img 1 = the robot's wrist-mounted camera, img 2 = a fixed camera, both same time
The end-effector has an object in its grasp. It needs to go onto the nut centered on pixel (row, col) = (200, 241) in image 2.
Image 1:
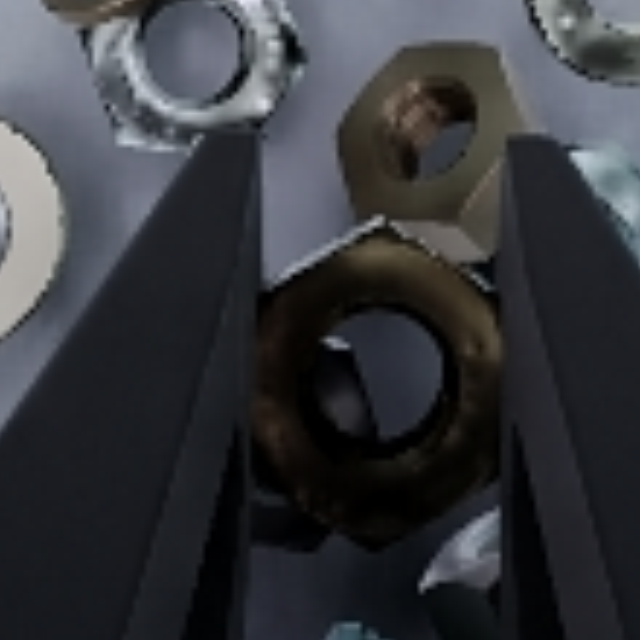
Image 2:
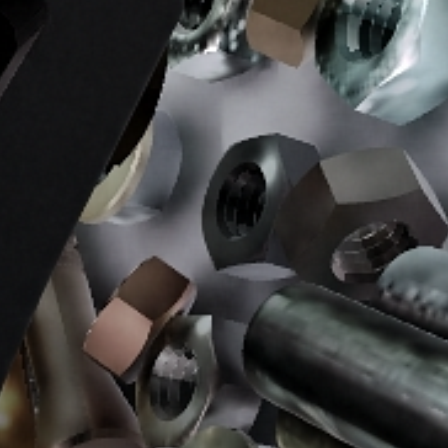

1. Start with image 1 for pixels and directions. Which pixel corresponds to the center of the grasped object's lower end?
(376, 367)

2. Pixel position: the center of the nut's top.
(281, 442)

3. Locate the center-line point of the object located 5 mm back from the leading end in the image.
(377, 380)

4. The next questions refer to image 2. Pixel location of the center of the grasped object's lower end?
(129, 79)

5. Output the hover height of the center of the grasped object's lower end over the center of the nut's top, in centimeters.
1.59

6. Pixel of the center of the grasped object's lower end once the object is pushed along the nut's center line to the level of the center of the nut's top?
(266, 124)

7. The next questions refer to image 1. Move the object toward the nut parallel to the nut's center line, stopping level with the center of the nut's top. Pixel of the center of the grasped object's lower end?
(343, 336)

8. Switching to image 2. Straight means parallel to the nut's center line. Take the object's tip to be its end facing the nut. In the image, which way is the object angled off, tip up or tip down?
Tip up

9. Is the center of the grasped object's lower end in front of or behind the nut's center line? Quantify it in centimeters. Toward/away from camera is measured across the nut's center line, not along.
0.03 cm in front
